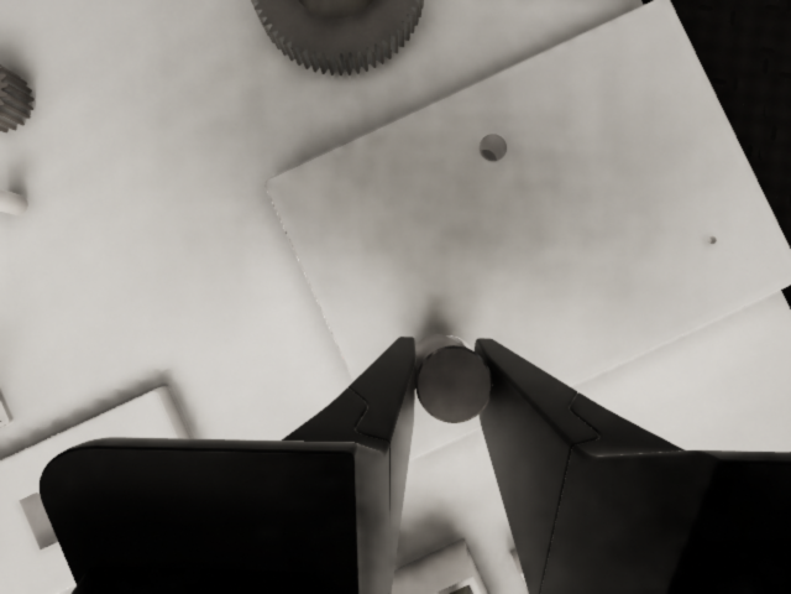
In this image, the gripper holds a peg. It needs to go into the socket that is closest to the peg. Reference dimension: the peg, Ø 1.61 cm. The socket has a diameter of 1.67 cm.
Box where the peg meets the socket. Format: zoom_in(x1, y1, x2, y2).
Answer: zoom_in(380, 280, 520, 420)
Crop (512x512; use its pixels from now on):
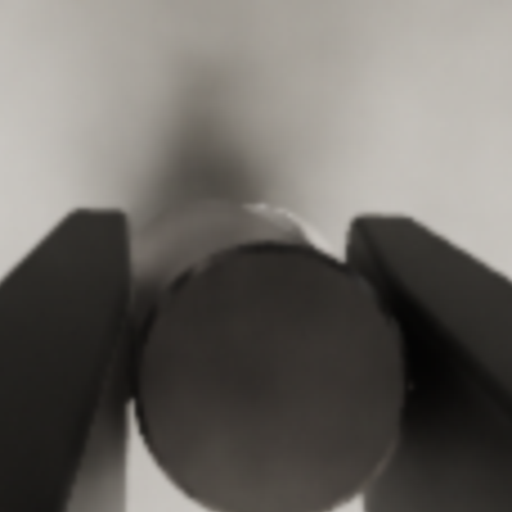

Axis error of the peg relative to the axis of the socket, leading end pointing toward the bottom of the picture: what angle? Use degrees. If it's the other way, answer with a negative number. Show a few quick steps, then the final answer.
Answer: Leading end at (207, 289)
30 mm back along its center line: (239, 337)
If it were straight, that would be at (245, 344)
The difference has a component of 7.2 px toward the top of the picture
At about 14.49 px/mm, that's 7.2 / 14.49 = 0.5 mm
Its tail end leans asin(0.5 / 30) = 1° that way, so its leading end points toward the bottom of the picture
Final answer: 1

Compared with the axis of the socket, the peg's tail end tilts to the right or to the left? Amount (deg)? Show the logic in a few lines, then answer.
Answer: Leading end at (207, 289)
30 mm back along its center line: (239, 337)
If it were straight, that would be at (245, 344)
The difference has a component of 6.1 px to the left
At about 14.33 px/mm, that's 6.1 / 14.33 = 0.4 mm
Its tail end leans asin(0.4 / 30) = 1° that way, so its leading end points to the right
Final answer: left, 1°

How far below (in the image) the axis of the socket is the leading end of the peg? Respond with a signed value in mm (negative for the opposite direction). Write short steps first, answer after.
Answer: Leading end at (207, 289), socket at (251, 299)
Gap along the axis ≈ 2.6 mm
Pushed straight in, it lands at (205, 286)
Its miss has a component of 13.0 px toward the top of the picture
Scale that way ≈ 11.09 px/mm
Offset = 13.0 / 11.09 = 1.2 mm
Final answer: -1.2

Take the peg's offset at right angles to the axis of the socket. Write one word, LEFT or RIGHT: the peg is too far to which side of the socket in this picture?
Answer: LEFT

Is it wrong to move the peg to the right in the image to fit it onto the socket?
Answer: No
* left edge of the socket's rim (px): (158, 298)
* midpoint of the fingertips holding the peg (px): (213, 281)
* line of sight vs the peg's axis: 7°
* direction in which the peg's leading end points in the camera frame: [0.02, 0.04, 1.00]
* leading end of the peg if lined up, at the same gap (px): (254, 302)
